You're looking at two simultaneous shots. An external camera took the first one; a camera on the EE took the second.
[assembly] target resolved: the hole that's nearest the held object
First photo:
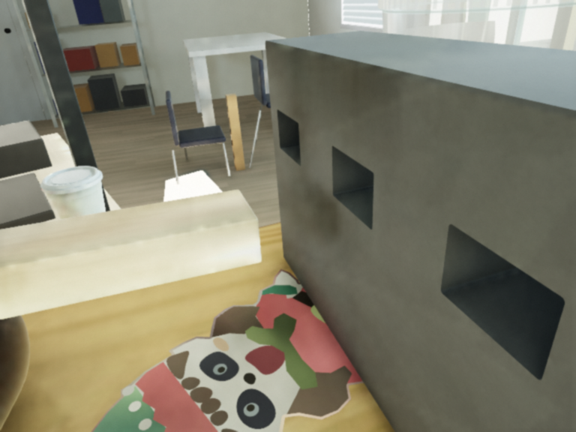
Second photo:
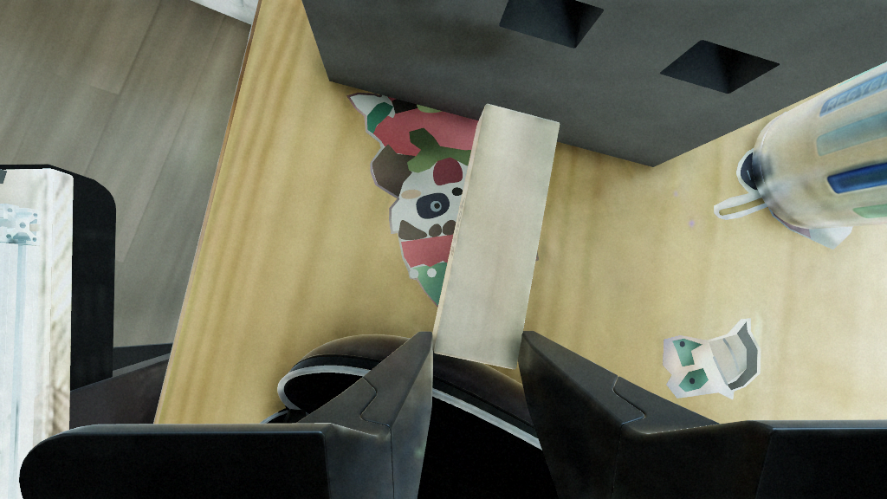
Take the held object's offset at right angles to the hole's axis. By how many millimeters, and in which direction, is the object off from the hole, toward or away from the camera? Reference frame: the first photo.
5 mm away from the camera
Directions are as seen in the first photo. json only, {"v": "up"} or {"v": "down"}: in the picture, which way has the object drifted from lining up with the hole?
{"v": "down"}
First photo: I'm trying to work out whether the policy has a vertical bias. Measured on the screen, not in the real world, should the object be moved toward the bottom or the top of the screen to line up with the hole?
Top
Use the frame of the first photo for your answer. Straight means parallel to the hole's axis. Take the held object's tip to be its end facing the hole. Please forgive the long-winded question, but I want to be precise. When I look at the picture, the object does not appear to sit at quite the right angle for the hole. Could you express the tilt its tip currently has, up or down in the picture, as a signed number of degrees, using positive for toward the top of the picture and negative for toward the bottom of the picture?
-2°
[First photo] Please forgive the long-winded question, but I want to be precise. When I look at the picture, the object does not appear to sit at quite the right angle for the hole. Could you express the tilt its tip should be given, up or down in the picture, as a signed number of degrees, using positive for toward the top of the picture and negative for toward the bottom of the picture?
+2°
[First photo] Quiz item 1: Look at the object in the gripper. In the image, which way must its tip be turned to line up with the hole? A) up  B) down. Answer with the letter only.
A
